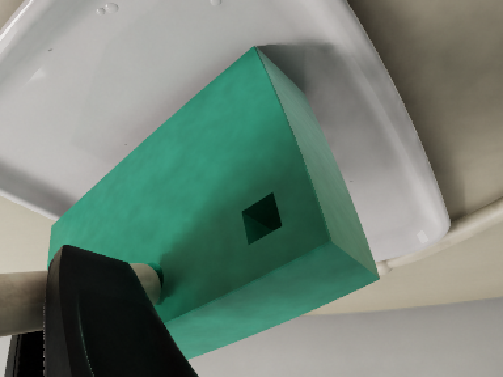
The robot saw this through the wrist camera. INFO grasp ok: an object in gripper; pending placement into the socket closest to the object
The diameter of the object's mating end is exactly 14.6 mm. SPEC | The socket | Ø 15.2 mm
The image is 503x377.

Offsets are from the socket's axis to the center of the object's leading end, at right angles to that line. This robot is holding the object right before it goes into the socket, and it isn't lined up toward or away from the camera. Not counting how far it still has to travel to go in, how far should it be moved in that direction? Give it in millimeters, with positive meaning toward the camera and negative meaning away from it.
-3.2 mm
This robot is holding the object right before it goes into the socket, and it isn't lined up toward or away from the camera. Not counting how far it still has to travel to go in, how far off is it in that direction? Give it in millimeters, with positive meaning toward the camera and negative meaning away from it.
+3.2 mm
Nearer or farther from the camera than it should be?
nearer
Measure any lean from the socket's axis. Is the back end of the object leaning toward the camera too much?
Yes
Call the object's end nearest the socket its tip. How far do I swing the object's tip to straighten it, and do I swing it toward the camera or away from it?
15°, toward the camera
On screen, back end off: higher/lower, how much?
Lower, 18°
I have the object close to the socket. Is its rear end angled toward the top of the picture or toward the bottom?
Bottom
